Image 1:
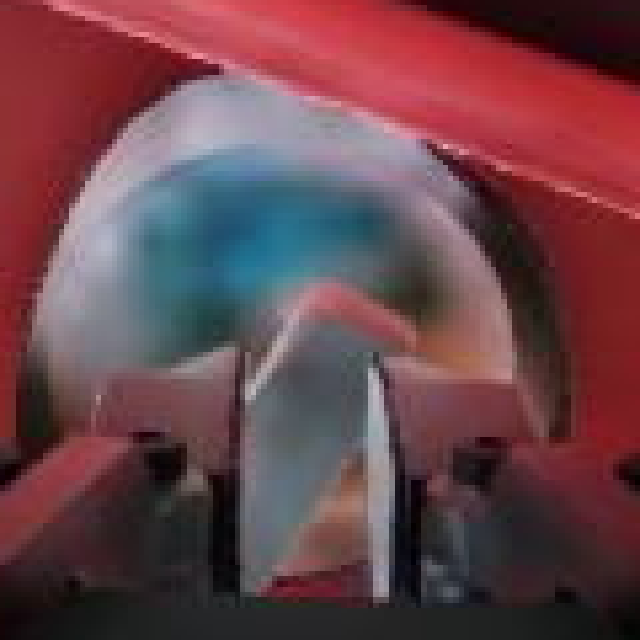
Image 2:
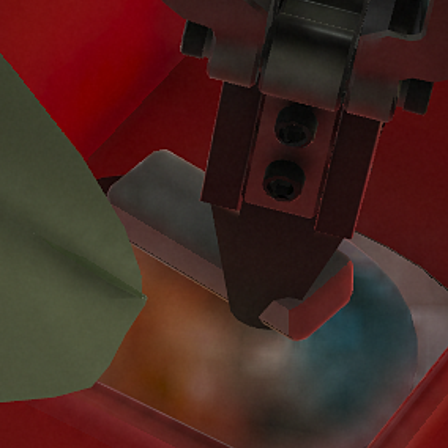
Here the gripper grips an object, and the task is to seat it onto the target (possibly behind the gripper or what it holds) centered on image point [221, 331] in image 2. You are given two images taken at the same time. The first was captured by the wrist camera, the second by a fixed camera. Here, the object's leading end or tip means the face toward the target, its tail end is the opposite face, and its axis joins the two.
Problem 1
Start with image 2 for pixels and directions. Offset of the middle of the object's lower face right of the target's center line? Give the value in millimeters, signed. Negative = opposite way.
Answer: 0.4

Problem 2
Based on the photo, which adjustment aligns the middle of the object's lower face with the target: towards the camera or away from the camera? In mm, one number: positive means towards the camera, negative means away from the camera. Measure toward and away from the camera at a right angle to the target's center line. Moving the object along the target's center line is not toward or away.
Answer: 0.3

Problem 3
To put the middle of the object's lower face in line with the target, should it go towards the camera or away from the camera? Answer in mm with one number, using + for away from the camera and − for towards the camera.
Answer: -0.3

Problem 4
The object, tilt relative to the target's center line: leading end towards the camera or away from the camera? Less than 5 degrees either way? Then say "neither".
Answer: neither

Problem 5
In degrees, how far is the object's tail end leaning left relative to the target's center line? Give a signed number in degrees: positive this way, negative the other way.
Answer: 3.1

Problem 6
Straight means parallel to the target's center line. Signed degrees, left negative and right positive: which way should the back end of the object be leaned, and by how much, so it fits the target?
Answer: +3.1°
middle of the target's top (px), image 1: [292, 380]
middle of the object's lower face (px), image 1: [288, 424]
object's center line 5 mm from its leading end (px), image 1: [287, 445]
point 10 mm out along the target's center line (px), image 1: [291, 416]
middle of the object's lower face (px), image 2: [228, 267]
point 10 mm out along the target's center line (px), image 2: [225, 282]
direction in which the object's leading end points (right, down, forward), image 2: [-0.01, 0.71, 0.70]
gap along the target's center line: 13.0 mm
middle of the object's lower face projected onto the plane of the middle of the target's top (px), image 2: [224, 330]
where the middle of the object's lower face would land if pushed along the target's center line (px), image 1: [290, 378]
